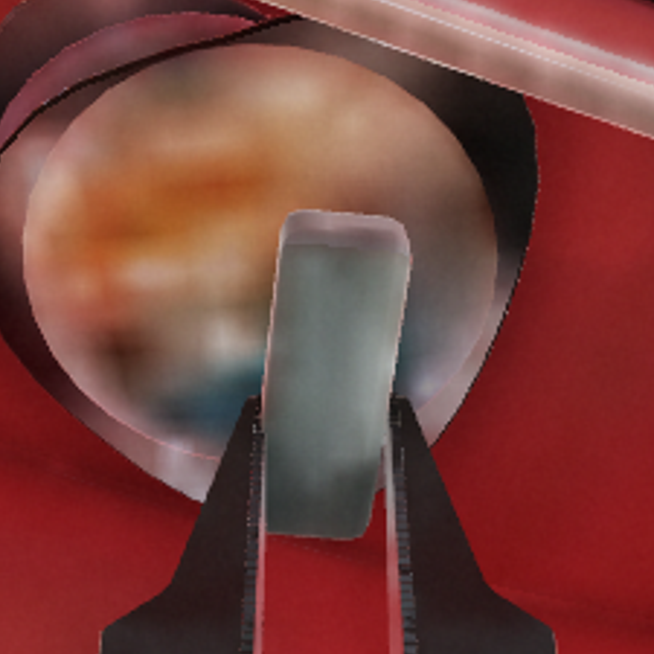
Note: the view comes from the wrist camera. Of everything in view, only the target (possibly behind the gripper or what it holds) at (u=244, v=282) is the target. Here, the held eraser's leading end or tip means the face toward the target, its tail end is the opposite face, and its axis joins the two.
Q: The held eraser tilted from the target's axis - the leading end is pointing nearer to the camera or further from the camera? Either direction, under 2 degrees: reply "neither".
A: neither
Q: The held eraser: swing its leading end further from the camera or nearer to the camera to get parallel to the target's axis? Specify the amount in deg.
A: nearer, 1 degree
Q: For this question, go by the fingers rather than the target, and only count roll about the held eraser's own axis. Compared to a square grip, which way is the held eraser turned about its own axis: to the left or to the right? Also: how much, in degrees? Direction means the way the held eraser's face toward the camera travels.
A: right, 6 degrees
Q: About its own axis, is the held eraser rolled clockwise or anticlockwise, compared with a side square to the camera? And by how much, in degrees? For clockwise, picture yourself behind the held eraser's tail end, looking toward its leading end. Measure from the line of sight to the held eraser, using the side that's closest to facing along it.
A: clockwise, 9 degrees
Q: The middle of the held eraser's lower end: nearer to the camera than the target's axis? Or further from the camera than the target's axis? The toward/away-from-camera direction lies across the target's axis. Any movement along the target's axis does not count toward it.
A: further
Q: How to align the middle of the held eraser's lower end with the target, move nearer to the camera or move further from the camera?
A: nearer
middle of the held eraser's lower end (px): [325, 360]
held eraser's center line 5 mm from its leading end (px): [326, 384]
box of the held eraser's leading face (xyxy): [252, 201, 406, 500]
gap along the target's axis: 13.0 mm
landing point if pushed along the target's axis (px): [323, 301]
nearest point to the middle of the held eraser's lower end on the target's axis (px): [239, 340]
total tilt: 1 degree
